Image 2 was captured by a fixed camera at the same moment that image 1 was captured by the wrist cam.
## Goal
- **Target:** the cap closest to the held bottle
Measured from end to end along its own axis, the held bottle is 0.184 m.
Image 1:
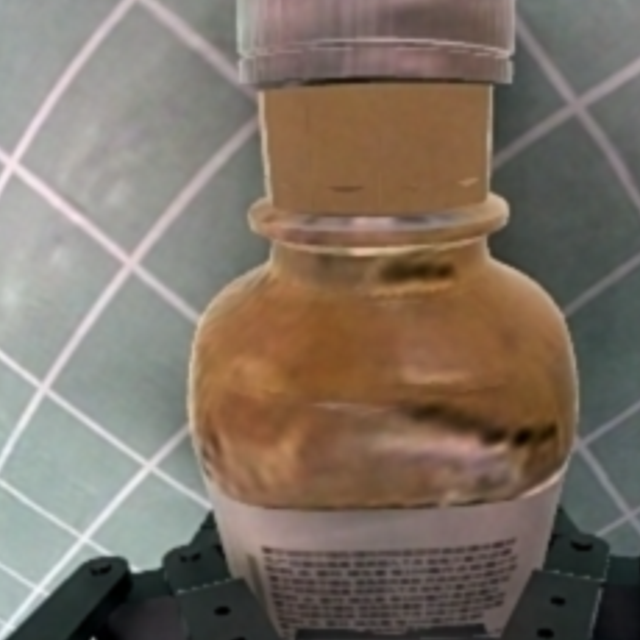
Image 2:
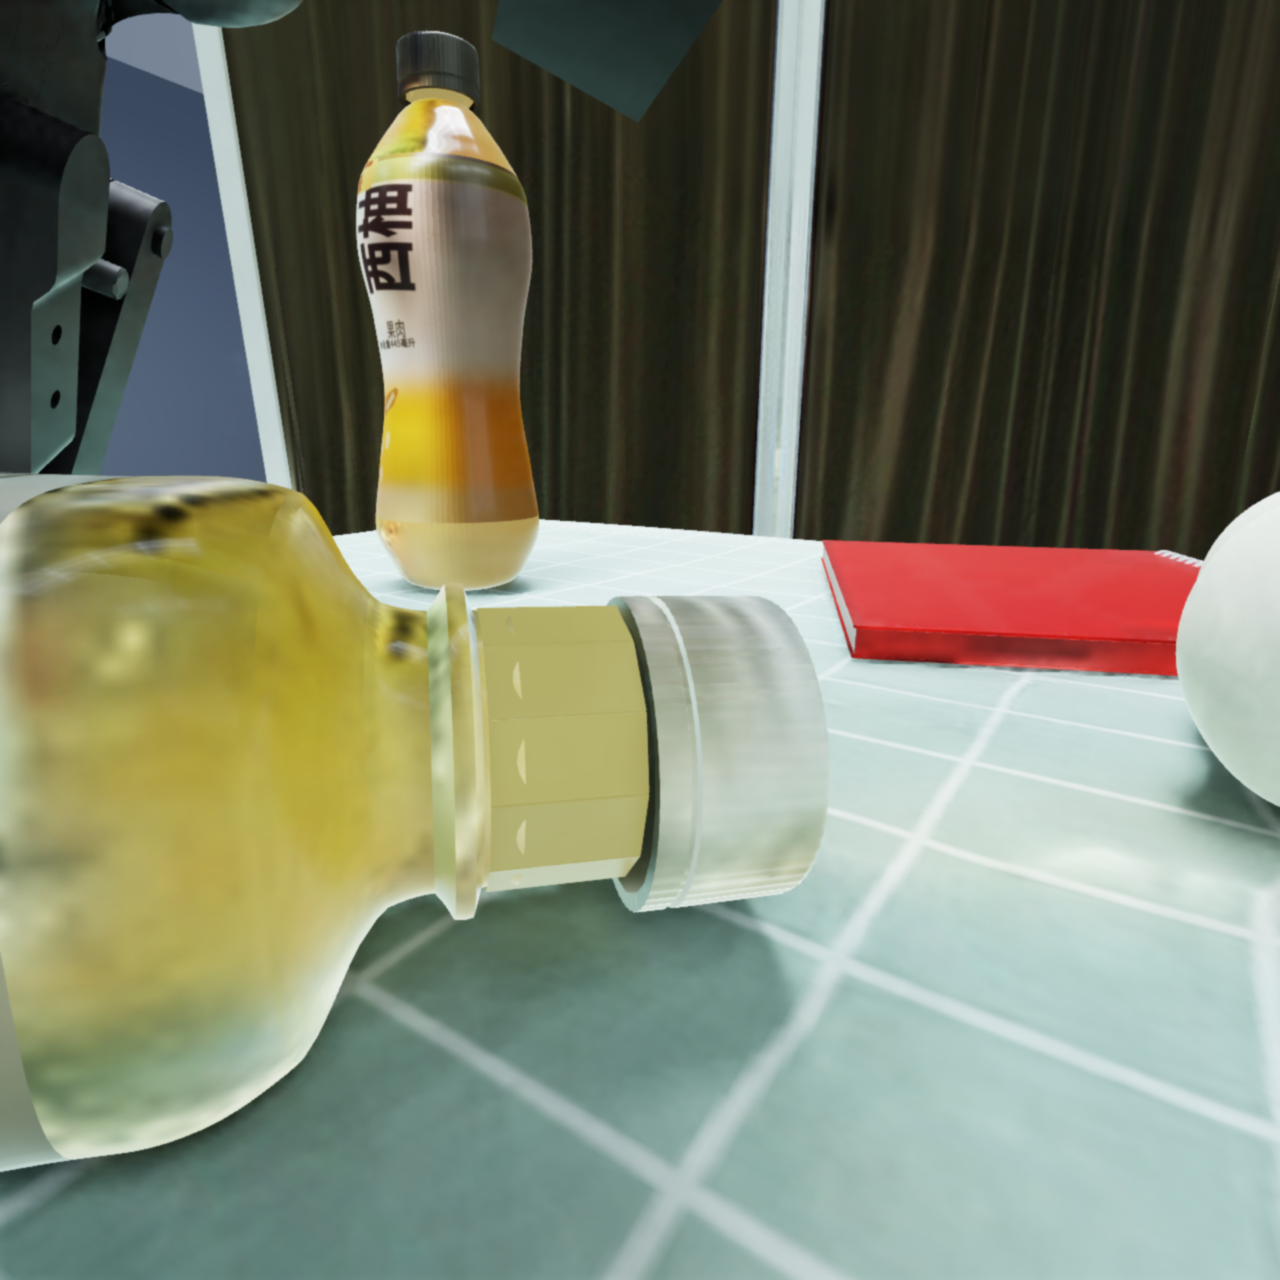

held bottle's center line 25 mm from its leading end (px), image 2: [418, 749]
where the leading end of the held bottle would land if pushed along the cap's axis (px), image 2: [619, 736]
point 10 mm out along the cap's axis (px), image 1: [375, 137]
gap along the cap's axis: 0.09 cm

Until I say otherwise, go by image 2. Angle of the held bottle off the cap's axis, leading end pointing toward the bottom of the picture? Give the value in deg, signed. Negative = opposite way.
0
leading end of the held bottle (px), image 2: [612, 737]
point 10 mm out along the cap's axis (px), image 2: [544, 755]
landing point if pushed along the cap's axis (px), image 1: [375, 76]

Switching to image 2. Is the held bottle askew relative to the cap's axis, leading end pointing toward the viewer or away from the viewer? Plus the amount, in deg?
away, 1°
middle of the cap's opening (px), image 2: [619, 750]

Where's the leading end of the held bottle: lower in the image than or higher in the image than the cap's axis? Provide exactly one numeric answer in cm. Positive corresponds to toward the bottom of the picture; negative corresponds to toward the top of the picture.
-0.18

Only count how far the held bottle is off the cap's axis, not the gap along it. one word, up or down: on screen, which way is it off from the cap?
up
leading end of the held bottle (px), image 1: [375, 82]
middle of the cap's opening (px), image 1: [375, 76]

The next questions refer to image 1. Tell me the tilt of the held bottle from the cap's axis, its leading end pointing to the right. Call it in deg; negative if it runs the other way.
-1
